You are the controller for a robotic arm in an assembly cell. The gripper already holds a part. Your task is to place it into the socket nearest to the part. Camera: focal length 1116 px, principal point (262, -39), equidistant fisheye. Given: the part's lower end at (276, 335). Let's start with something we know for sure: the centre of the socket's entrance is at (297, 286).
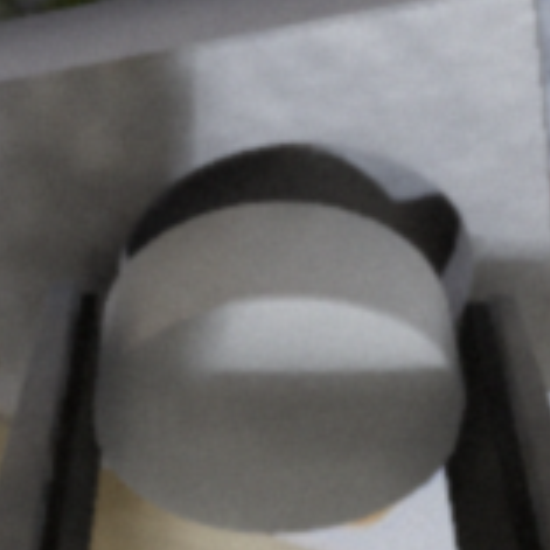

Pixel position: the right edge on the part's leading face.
(447, 320)
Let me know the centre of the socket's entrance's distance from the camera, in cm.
17.3 cm
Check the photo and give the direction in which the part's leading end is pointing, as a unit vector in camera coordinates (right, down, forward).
[-0.02, -0.44, 0.90]
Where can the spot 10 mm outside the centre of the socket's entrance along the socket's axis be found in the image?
(301, 332)
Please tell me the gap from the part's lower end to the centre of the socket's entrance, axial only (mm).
5
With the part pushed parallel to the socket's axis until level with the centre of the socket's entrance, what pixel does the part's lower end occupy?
(274, 310)
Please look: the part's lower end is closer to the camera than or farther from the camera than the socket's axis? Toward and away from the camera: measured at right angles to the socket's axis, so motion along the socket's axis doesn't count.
farther
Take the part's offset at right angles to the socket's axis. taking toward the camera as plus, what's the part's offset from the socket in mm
-5 mm
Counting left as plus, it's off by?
4 mm
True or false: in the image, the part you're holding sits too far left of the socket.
True
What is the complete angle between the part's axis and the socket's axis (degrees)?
1
